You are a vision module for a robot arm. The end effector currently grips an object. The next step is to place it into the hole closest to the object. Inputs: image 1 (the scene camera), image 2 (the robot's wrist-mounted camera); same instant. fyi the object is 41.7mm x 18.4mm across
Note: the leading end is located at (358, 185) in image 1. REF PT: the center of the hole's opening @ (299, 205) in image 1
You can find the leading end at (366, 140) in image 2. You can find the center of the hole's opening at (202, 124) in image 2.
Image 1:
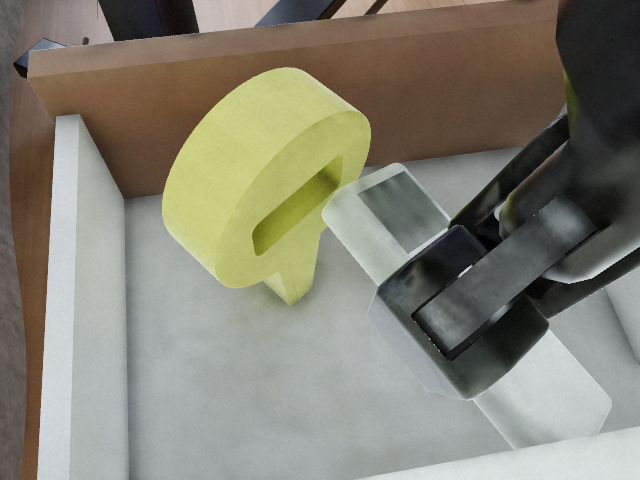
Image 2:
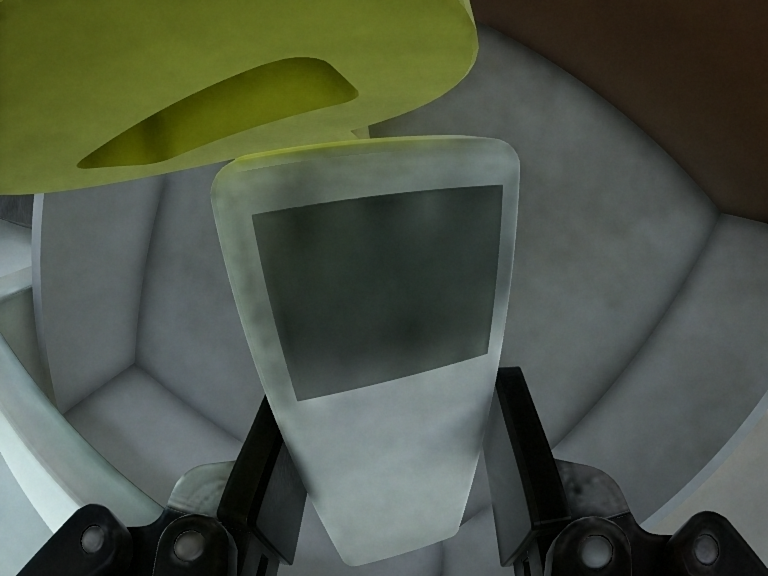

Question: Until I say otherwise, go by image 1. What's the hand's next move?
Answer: Tilt the object's back end 10 degrees toward the top of the picture and 6 degrees nearer to the camera, pivoting on its leading end. Turn it 26 degrees anticlockwise, as seen from its back end. Shift the object 20 mm toward the bottom of the picture and 14 mm nearer to the camera. Then guide it straight in.
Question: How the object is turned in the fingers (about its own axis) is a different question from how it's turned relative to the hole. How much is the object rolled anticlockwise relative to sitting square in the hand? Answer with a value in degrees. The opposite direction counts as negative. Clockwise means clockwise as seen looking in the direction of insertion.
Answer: -20
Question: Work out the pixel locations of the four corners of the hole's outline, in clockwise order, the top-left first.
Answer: (250, 229), (343, 150), (340, 185), (256, 259)
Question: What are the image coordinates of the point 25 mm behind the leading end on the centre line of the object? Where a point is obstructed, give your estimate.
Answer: (400, 233)
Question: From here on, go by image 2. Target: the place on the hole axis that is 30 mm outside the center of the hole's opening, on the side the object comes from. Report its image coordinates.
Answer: (237, 310)
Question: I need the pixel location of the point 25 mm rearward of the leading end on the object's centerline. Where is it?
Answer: (378, 300)
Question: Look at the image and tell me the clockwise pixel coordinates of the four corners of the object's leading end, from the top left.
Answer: (207, 167), (228, 157), (465, 134), (523, 140)
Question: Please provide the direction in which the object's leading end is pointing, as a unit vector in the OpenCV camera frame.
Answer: [-0.06, -0.89, -0.46]
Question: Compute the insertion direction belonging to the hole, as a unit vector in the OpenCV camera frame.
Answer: [-0.14, -0.95, -0.28]
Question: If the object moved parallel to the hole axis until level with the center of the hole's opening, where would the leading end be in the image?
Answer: (358, 84)
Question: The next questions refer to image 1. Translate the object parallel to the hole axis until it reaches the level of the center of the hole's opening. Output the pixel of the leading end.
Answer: (343, 172)
